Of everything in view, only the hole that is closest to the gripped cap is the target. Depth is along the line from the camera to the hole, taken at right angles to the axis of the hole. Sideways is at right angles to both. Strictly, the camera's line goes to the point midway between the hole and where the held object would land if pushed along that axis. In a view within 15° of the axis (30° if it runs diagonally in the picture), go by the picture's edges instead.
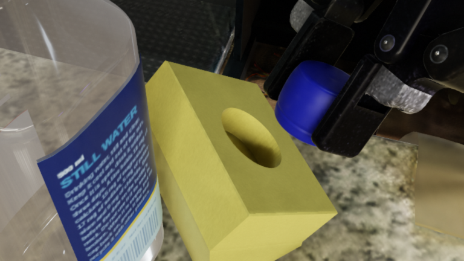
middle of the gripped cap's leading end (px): (306, 126)
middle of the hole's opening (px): (252, 137)
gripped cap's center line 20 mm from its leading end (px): (329, 85)
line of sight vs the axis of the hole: 64°
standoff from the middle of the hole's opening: 0.026 m
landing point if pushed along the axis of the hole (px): (264, 166)
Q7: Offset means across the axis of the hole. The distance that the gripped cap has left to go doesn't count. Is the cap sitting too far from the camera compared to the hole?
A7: No
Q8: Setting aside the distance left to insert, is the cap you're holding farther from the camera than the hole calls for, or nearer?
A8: Nearer
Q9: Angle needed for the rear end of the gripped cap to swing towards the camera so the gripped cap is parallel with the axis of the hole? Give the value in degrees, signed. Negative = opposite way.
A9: -5
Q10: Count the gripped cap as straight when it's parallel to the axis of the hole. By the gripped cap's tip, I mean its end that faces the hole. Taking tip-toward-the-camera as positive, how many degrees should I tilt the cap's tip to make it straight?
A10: 5 degrees
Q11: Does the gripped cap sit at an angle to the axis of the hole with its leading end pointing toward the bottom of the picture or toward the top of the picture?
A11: down
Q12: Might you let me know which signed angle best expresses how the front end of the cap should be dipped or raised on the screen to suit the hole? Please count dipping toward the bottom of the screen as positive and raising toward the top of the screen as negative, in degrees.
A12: -17°
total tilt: 17°
